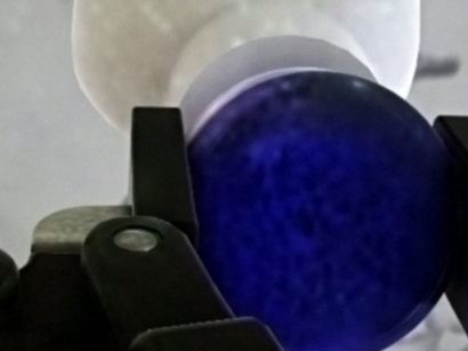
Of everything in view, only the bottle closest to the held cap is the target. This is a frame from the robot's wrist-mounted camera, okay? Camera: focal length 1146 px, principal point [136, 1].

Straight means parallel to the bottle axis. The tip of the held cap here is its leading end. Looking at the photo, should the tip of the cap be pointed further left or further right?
It should be pointed further right.

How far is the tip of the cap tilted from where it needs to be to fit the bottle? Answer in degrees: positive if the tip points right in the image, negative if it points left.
-7°

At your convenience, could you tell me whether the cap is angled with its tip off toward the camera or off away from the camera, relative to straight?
Away
